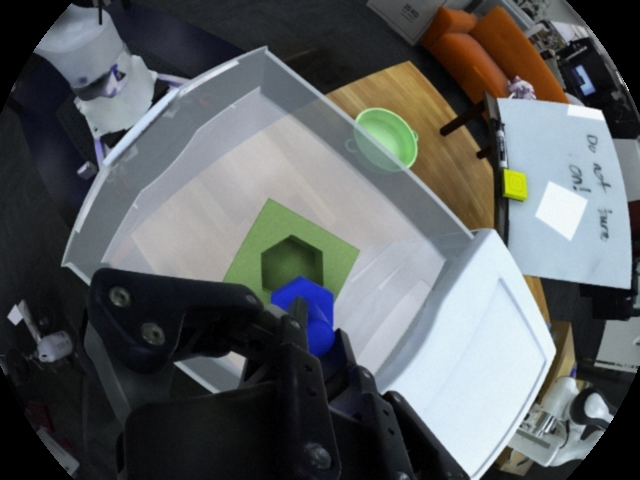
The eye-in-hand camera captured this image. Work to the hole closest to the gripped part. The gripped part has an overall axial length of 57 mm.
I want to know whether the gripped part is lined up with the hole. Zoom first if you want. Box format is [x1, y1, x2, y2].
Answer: [200, 200, 420, 420]
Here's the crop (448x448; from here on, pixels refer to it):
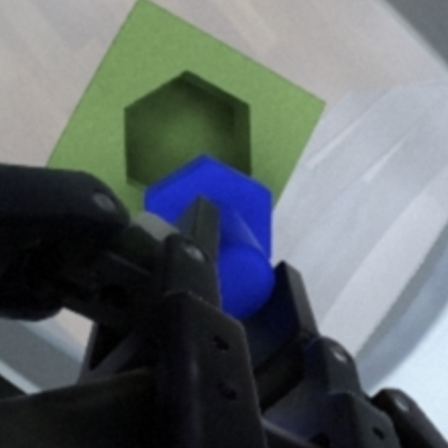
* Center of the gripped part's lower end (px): (205, 219)
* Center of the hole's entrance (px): (188, 143)
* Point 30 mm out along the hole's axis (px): (201, 147)
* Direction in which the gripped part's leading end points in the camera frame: [-0.20, -0.03, 0.98]
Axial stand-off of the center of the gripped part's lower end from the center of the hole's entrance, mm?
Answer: Can't tell exactly when looking along the axis: about 0 to 18 mm. A side view would settle it.
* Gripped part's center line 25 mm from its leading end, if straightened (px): (219, 235)
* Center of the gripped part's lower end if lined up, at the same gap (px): (190, 144)
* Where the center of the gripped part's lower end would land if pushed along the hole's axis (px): (203, 217)
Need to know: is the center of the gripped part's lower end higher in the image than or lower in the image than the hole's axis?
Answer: Lower
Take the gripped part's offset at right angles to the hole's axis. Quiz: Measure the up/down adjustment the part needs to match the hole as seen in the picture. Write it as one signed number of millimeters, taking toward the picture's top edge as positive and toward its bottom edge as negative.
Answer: +27.8 mm
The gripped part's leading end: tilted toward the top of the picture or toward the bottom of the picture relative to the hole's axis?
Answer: Up
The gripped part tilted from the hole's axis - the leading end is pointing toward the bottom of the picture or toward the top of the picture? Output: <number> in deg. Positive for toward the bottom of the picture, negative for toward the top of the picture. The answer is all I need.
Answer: -6.6
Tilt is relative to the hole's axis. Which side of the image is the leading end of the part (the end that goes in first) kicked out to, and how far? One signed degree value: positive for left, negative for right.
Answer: -2.4°
